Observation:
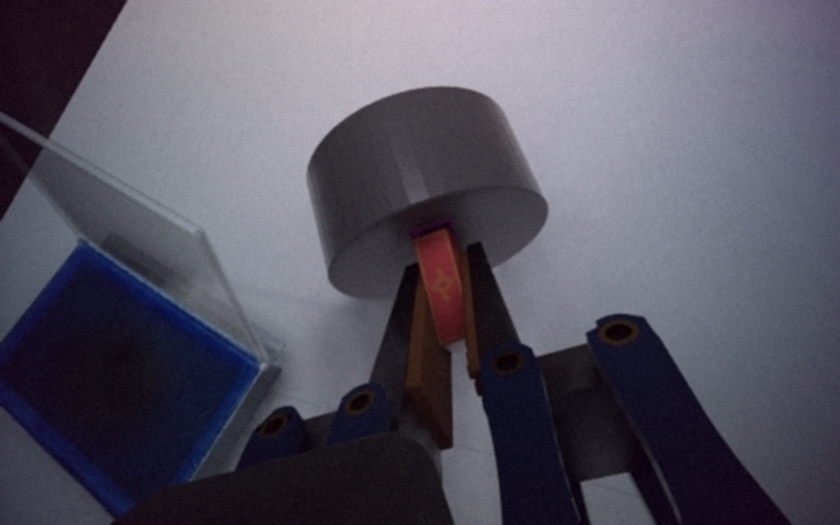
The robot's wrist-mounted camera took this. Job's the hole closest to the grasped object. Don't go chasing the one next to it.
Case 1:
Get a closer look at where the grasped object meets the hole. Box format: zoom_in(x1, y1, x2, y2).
zoom_in(350, 170, 520, 340)
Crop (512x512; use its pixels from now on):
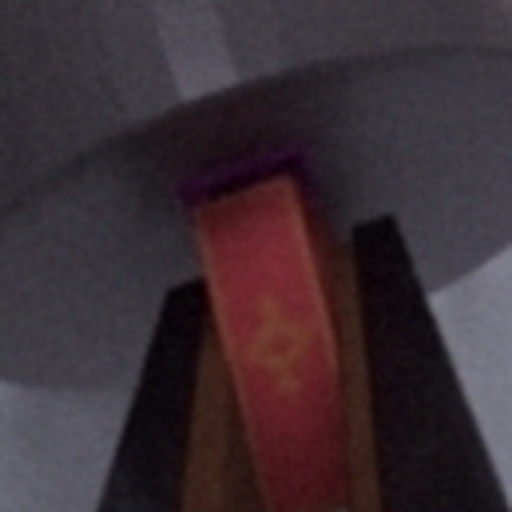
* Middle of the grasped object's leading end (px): [297, 261]
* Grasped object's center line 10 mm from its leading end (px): [320, 346]
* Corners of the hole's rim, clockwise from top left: [184, 194], [300, 153], [340, 299], [253, 329]
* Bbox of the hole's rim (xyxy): [184, 153, 340, 329]
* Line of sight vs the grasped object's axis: 68°
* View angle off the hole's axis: 68°
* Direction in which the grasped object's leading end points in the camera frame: [-0.22, -0.90, 0.38]
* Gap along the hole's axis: 3.3 mm
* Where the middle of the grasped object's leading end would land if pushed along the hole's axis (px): [288, 235]
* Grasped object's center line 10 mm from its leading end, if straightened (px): [326, 344]

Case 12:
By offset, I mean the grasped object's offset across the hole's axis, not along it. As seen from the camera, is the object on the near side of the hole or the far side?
near

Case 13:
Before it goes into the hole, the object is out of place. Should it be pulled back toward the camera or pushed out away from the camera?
Pushed out

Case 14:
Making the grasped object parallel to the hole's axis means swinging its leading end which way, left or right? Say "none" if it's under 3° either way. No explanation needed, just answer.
Left

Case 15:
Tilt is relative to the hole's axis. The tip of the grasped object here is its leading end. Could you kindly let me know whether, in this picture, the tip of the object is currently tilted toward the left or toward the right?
The tip is tilted toward the right.

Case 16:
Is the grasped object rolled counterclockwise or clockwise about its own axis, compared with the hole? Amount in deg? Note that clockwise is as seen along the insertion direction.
8° counterclockwise

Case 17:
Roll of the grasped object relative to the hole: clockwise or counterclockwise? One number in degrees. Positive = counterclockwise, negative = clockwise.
+8
